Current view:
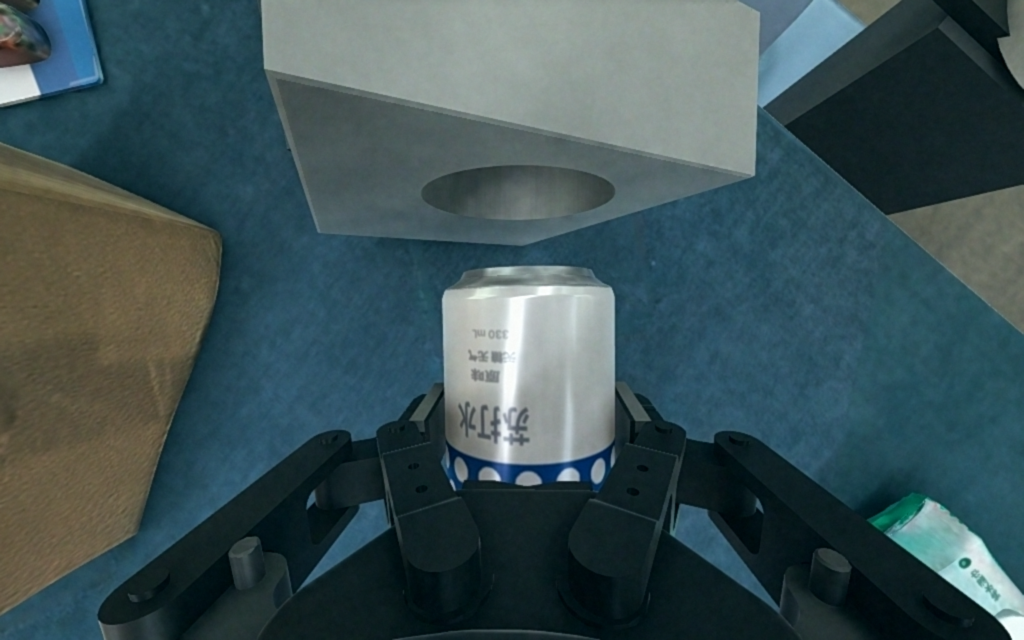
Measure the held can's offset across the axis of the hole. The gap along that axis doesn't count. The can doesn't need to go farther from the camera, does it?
No, it doesn't.
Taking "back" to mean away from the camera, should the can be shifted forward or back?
forward
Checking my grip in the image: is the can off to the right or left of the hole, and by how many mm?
Right, 3.4 mm
